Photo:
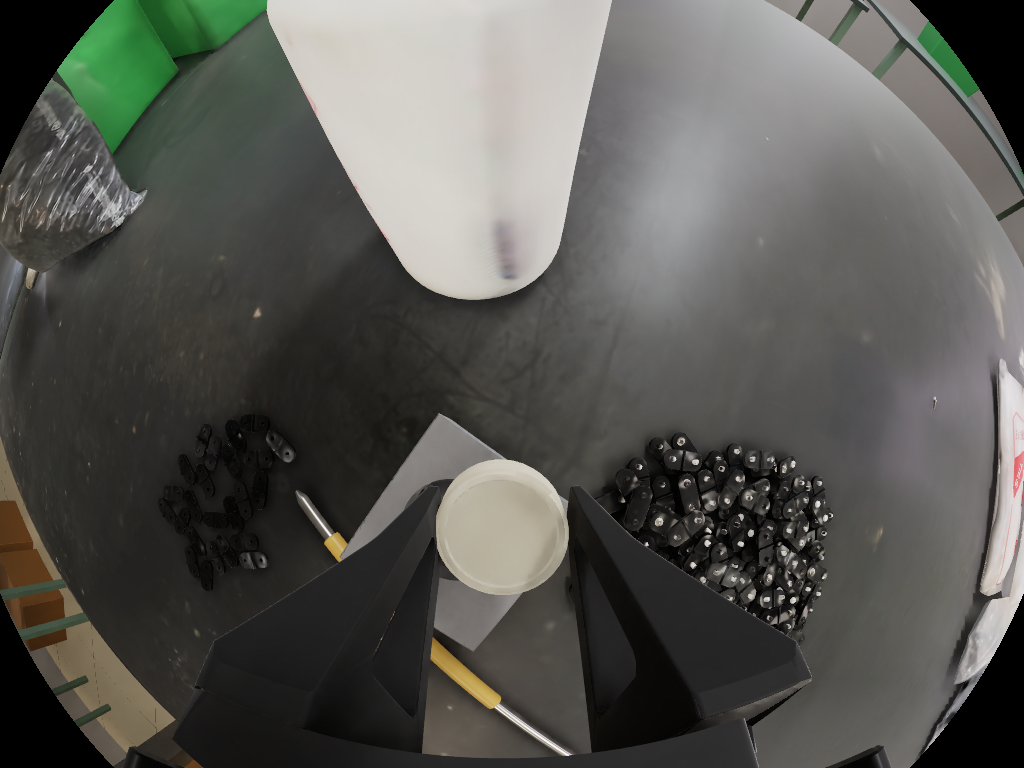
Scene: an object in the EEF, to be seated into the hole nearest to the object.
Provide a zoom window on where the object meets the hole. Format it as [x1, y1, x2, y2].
[330, 380, 700, 750]
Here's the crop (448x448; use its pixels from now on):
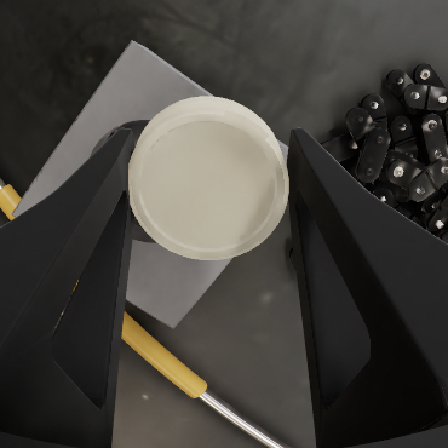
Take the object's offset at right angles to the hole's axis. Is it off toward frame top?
Yes
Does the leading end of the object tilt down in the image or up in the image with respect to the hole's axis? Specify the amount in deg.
Up, 1°
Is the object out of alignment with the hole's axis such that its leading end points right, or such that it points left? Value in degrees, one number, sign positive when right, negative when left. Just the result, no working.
0
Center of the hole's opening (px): [149, 183]
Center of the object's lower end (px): [208, 166]
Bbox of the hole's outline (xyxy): [86, 119, 214, 242]
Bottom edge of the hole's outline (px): [150, 244]
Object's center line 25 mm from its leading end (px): [207, 189]
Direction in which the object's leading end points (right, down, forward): [-0.01, 0.15, 0.99]
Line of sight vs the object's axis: 12°
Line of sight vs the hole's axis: 15°
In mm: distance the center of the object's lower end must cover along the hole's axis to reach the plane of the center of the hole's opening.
Hard to tell from nearly end-on: about 16 to 33 mm. A side view would help.
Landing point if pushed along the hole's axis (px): [209, 152]
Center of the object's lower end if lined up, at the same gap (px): [136, 203]
